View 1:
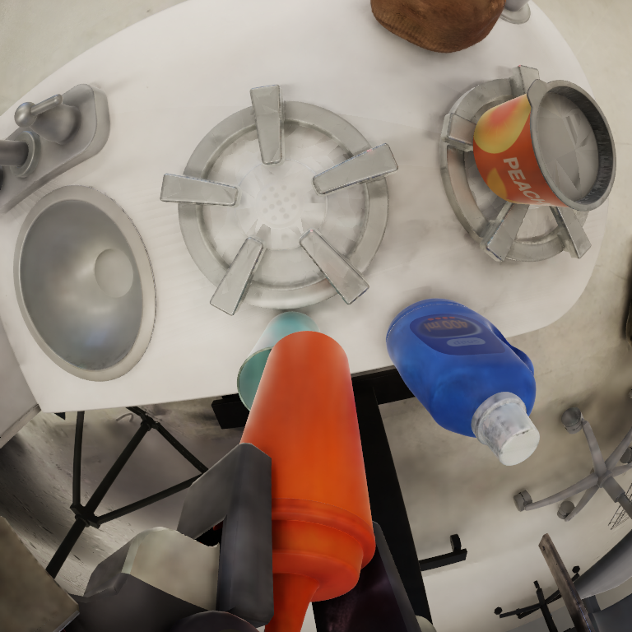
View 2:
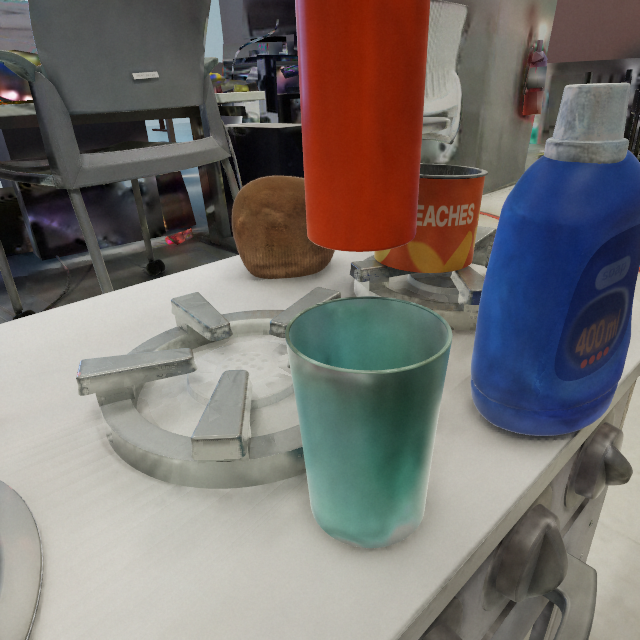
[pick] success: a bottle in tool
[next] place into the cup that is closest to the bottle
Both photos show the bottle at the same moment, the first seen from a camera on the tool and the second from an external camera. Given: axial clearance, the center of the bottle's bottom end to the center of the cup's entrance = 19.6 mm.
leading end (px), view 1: (307, 367)
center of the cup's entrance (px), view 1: (282, 388)
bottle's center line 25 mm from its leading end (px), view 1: (305, 401)
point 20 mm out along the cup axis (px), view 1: (277, 411)
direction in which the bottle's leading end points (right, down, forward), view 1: [0.02, -0.34, 0.94]
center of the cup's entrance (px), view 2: (367, 328)
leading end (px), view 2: (361, 235)
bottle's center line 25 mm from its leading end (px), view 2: (361, 152)
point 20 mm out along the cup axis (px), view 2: (367, 261)
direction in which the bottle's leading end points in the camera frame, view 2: [0.03, 0.89, 0.45]
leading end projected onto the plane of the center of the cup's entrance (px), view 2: (361, 292)
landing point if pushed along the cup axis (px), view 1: (309, 348)

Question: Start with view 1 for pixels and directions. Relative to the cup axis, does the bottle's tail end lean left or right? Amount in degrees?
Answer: 0.2° left

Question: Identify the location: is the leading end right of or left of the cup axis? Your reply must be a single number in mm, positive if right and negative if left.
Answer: 10.2

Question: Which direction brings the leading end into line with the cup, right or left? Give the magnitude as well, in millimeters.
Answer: 10.2 mm left

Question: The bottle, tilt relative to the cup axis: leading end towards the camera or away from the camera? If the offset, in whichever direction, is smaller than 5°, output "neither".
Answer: neither

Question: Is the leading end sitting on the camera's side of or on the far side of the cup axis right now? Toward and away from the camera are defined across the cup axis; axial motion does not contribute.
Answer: camera's side

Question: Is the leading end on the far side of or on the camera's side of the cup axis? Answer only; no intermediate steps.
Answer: camera's side
